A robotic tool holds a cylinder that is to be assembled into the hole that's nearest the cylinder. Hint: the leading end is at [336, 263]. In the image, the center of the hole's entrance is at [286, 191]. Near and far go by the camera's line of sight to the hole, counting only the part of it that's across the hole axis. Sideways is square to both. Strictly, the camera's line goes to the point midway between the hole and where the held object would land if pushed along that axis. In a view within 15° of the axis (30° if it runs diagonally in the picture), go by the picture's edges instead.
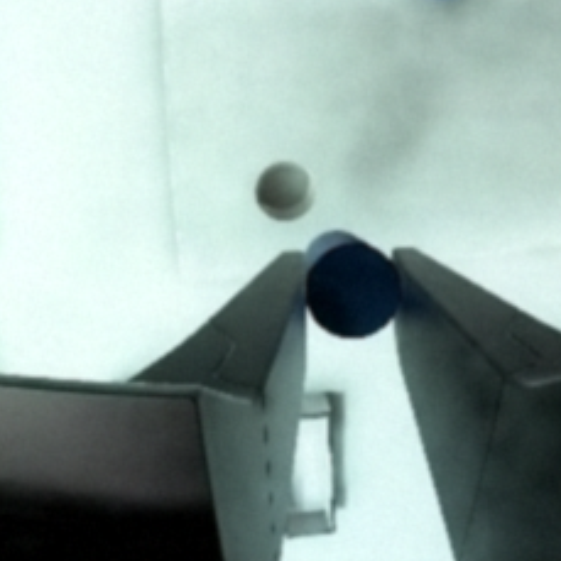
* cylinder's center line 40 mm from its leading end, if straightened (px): [376, 330]
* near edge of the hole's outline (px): [271, 165]
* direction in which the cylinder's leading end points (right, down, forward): [-0.01, 0.06, 1.00]
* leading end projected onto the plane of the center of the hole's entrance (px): [319, 235]
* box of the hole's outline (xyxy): [255, 161, 316, 220]
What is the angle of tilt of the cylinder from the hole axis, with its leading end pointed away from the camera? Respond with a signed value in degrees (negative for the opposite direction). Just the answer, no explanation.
+15
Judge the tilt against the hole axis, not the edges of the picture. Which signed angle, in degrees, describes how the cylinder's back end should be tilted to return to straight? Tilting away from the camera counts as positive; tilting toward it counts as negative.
+15°
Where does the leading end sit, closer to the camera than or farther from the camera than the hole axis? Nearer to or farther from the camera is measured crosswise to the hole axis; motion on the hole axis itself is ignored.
farther
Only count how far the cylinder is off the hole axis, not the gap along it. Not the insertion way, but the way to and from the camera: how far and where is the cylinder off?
15.9 mm too far from the camera
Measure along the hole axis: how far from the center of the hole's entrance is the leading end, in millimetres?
Hard to tell from nearly end-on: probably 20 to 38 mm. A side view would help.
